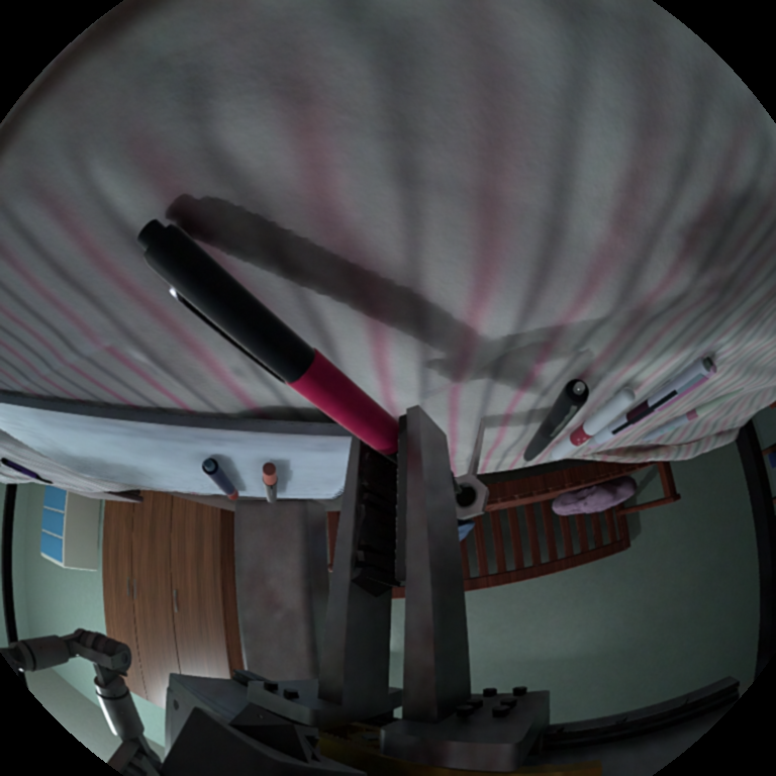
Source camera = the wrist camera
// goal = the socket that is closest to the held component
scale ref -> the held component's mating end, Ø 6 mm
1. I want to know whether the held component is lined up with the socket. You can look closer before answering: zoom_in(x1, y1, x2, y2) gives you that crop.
zoom_in(400, 450, 510, 560)
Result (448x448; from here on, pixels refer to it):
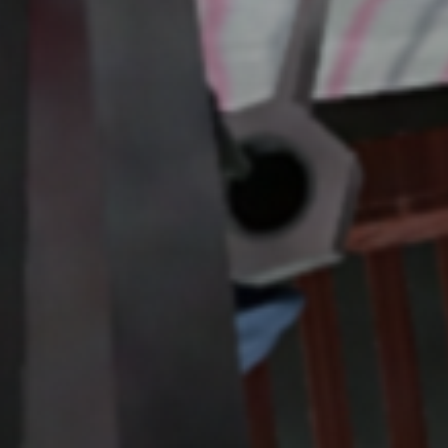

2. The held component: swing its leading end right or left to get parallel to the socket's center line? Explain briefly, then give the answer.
Leading end at [241, 170]
10 mm back along its center line: [202, 140]
If it were straight, that would be at [228, 159]
The difference has a component of 25.6 px left
At about 10.06 px/mm, that's 25.6 / 10.06 = 2.5 mm
Its back end leans asin(2.5 / 10) = 14° that way, so its leading end points right
So: Left

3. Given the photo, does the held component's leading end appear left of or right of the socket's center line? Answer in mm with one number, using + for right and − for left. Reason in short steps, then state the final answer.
Leading end at [241, 170], socket at [261, 187]
Gap along the axis ≈ 17.6 mm
Pushed straight in, it lands at [261, 184]
Its miss has a component of 0.3 px left
Scale that way ≈ 8.43 px/mm
Offset = 0.3 / 8.43 = 0.0 mm
So: 0.0

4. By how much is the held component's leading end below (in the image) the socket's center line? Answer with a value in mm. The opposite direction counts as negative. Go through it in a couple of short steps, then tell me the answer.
Leading end at [241, 170], socket at [261, 187]
Gap along the axis ≈ 17.6 mm
Pushed straight in, it lands at [261, 184]
Its miss has a component of 2.2 px up in the image
Scale that way ≈ 8.34 px/mm
Offset = 2.2 / 8.34 = 0.3 mm
So: -0.3

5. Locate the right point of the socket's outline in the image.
[308, 182]

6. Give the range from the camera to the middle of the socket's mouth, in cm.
15.8 cm

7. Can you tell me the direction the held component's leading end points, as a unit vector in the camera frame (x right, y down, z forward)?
[0.56, 0.54, 0.63]
